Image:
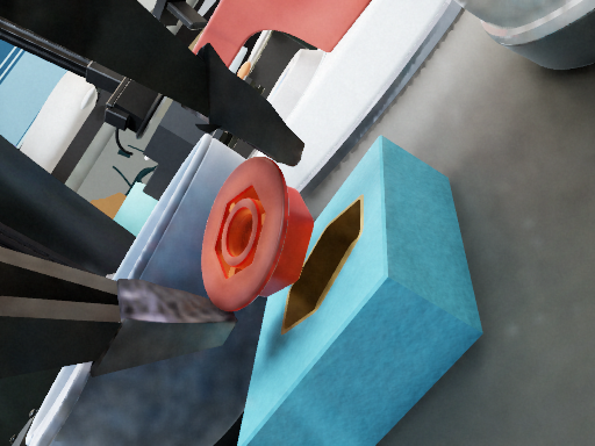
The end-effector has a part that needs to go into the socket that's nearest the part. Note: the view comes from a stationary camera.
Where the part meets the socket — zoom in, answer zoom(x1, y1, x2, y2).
zoom(190, 150, 420, 380)
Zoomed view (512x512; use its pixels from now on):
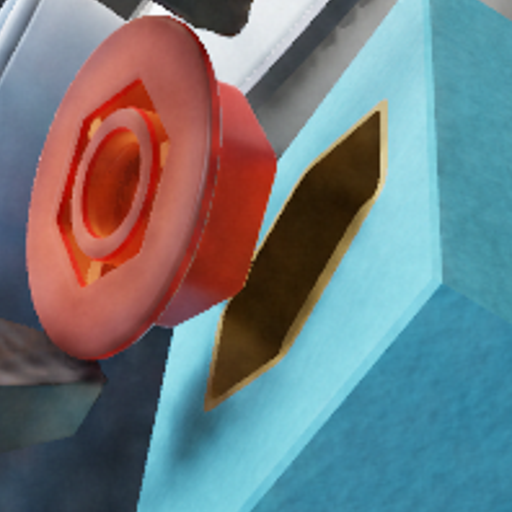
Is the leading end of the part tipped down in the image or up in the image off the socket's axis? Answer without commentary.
up
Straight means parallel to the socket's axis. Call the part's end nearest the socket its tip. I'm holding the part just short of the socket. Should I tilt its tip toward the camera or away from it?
Toward the camera.
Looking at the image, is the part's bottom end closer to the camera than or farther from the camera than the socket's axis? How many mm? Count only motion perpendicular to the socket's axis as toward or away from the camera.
14.1 mm farther
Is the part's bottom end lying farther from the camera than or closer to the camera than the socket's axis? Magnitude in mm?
14.1 mm farther
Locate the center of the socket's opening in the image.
(295, 254)
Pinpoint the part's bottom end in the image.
(205, 207)
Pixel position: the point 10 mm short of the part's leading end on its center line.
(127, 187)
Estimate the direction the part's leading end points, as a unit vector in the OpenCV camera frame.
[0.82, 0.23, 0.53]
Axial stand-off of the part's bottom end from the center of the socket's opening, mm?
7.7 mm
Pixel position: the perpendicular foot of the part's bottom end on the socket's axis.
(231, 216)
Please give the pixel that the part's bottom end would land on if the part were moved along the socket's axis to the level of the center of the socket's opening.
(265, 242)
